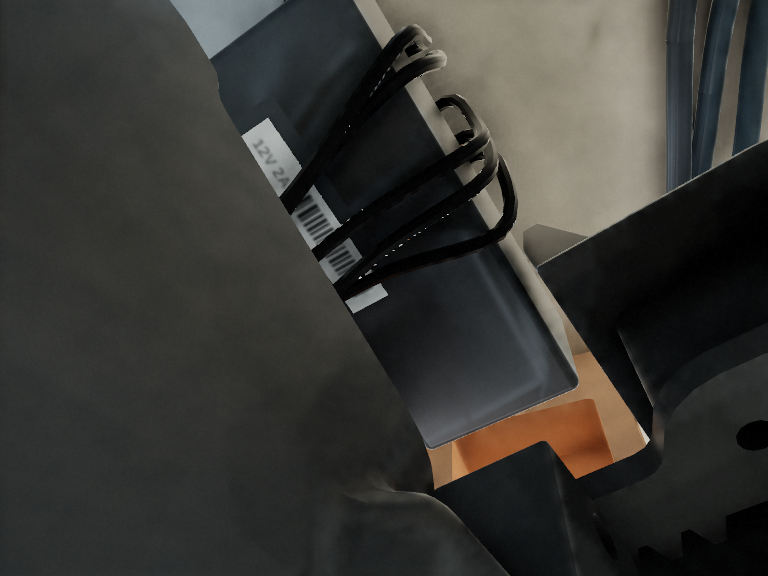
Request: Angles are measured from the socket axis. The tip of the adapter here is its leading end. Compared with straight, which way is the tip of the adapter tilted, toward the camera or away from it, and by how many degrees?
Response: Toward the camera, 7°
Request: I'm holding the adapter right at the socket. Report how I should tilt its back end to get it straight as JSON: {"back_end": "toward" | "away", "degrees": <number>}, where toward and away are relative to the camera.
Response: {"back_end": "toward", "degrees": 7}
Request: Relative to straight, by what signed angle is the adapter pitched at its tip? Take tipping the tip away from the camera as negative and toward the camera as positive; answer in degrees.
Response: +7°
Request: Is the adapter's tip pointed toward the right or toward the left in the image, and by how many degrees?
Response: Toward the right, 10°
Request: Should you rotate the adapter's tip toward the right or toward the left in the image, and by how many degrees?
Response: Toward the left, 10°
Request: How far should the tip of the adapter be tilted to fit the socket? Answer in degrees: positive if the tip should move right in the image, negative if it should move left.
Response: -10°
